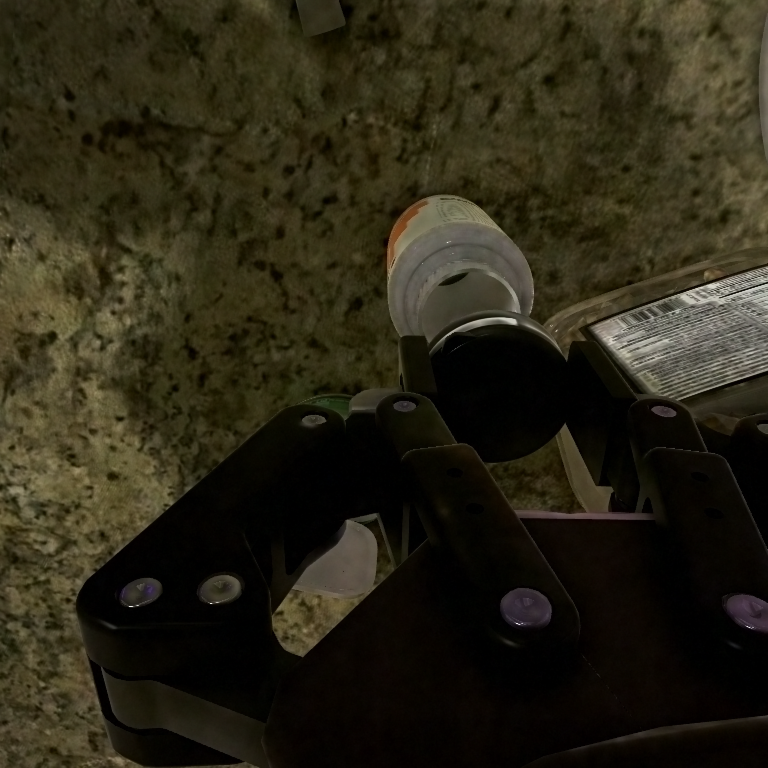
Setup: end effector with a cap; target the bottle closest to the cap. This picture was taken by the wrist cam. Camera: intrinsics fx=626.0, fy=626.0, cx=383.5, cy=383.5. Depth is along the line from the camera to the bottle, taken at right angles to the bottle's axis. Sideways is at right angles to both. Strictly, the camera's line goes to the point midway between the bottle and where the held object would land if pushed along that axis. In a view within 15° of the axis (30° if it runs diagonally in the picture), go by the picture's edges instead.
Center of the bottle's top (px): (469, 318)
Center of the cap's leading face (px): (489, 376)
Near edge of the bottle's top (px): (450, 272)
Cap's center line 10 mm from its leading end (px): (494, 394)
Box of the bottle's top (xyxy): [417, 268, 520, 366]
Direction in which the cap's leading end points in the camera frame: [0.02, -0.47, 0.88]
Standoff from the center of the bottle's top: 25 mm
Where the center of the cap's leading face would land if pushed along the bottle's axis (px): (477, 345)

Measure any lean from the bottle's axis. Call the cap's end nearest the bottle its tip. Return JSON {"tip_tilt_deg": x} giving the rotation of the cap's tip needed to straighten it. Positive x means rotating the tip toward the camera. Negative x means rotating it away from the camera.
{"tip_tilt_deg": -4}

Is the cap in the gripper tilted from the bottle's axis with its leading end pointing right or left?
Right

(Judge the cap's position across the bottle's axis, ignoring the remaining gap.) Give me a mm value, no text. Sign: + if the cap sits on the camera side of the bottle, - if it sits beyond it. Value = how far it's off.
-9
